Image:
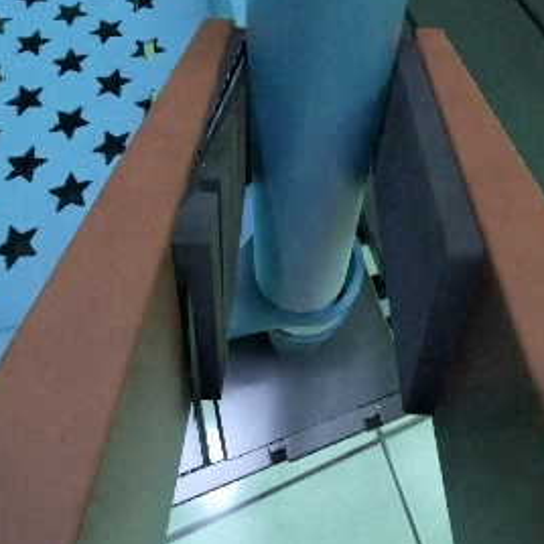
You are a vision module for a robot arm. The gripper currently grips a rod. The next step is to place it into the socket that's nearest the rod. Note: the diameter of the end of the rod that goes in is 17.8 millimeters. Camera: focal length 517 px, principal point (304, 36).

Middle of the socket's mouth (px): (308, 259)
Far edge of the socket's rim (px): (316, 214)
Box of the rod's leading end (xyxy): [255, 228, 345, 315]
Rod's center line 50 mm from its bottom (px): (318, 73)
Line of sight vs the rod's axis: 29°
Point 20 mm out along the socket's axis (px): (315, 225)
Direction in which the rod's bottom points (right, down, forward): [-0.05, 0.80, 0.60]
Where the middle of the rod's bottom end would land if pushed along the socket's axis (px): (298, 277)
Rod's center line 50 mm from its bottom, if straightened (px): (320, 146)
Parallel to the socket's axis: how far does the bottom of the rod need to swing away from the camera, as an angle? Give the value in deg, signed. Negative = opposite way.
13
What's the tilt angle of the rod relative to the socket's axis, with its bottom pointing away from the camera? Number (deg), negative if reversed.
-13
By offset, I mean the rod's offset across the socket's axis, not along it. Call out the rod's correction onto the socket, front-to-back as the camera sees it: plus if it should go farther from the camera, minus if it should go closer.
+4 mm
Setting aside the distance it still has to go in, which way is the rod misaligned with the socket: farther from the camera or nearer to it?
Nearer
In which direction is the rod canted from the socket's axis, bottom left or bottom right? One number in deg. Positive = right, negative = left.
2
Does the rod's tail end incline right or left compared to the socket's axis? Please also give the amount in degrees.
Left, 2°
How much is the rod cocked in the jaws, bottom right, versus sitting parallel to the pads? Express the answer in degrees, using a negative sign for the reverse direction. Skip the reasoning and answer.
-1
